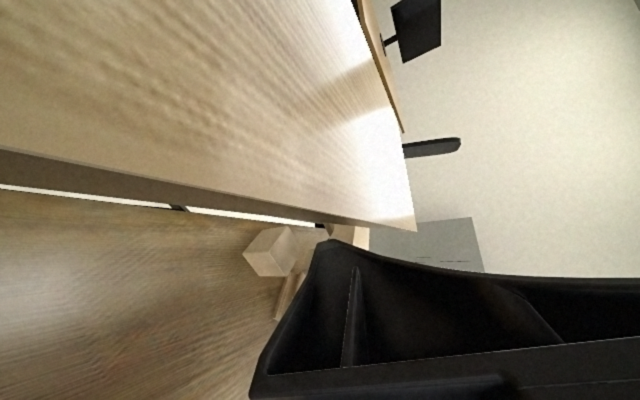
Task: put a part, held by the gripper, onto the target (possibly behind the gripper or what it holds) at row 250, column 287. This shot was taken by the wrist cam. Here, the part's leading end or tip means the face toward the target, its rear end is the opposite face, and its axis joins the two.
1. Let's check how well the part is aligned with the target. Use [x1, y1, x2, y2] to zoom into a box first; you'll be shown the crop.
[260, 190, 420, 350]
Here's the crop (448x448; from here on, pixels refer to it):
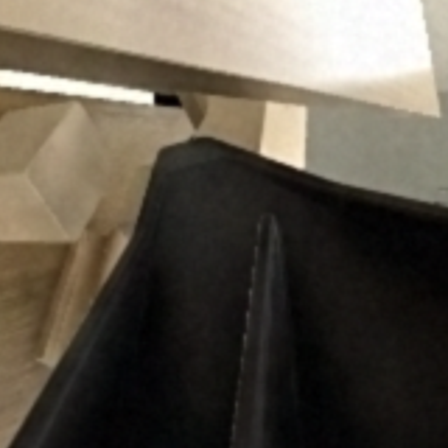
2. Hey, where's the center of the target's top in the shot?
[77, 169]
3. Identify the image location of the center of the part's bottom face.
[175, 163]
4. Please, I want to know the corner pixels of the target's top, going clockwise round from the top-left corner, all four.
[78, 96], [120, 166], [75, 248], [23, 173]
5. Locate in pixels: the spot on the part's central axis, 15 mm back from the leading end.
[230, 155]
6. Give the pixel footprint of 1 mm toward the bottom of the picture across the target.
3.6
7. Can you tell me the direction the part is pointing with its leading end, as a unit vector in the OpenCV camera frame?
[-0.89, 0.22, 0.39]
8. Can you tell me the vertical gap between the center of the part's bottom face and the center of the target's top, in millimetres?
33 mm
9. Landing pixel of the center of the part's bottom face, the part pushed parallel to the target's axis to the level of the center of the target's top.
[77, 170]
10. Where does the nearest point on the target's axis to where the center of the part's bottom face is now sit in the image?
[175, 163]
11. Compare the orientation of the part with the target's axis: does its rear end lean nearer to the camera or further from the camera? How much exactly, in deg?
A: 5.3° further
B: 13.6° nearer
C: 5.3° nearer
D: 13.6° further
A
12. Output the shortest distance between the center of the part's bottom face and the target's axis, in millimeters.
0 mm
